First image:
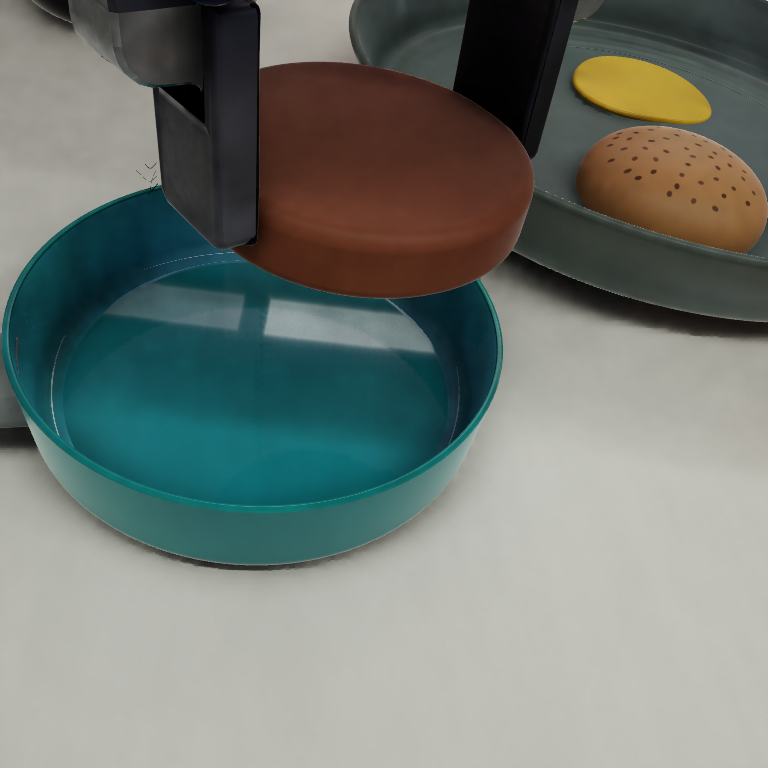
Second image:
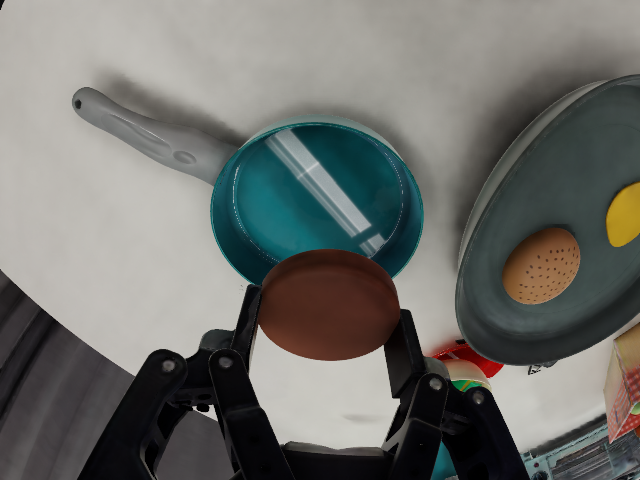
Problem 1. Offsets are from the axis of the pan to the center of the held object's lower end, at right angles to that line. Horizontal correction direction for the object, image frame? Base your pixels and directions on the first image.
left
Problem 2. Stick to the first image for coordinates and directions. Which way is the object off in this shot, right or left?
It's off to the right.
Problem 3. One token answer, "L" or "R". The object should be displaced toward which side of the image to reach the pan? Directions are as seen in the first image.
L
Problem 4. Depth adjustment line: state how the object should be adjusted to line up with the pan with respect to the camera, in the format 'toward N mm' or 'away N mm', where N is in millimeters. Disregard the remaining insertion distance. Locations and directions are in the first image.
away 4.4 mm
